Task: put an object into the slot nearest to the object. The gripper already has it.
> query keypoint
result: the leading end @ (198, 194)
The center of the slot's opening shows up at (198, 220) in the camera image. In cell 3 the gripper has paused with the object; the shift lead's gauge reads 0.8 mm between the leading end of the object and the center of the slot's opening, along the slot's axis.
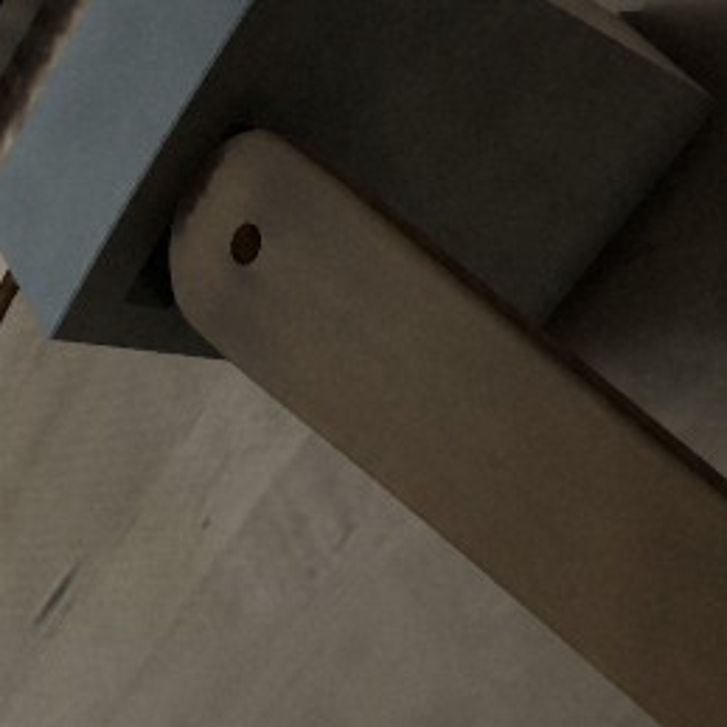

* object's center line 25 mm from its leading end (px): (304, 282)
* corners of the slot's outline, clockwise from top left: (231, 121), (280, 136), (169, 310), (120, 303)
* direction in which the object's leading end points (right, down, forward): [-0.68, -0.58, 0.45]
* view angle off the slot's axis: 47 degrees
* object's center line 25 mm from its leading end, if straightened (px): (282, 309)
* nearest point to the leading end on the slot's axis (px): (200, 223)
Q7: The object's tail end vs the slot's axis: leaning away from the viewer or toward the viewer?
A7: toward
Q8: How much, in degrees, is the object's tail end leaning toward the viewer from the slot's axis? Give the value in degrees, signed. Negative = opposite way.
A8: +3
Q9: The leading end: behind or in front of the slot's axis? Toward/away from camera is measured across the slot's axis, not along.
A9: in front
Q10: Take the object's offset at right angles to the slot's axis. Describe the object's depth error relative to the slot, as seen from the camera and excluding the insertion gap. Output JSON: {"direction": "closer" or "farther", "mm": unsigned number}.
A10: {"direction": "closer", "mm": 5}
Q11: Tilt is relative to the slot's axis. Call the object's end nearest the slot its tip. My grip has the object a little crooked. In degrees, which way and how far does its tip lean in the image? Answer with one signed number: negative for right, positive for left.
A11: 10°
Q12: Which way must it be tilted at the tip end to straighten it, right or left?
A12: right
